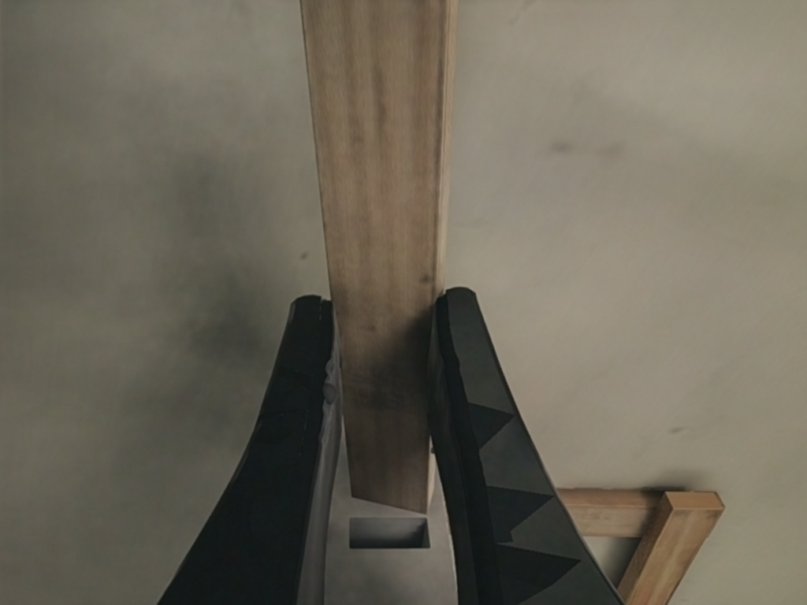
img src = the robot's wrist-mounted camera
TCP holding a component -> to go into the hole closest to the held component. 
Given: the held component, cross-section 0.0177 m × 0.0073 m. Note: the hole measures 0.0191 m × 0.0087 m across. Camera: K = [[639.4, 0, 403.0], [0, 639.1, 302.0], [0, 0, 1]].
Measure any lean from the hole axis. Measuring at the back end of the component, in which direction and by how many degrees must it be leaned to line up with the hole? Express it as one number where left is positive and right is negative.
-5.0°
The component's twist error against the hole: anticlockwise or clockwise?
The twist error is clockwise.
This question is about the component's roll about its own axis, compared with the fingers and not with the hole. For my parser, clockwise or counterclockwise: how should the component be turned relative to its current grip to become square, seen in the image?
counterclockwise
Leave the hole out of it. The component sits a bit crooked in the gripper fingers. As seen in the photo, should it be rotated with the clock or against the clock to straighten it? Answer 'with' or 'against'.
against
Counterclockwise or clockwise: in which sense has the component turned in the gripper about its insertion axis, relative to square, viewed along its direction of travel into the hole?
Clockwise
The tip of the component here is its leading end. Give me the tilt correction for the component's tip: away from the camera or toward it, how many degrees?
Toward the camera, 8.2°
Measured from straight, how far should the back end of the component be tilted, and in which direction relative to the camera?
8.2°, away from the camera
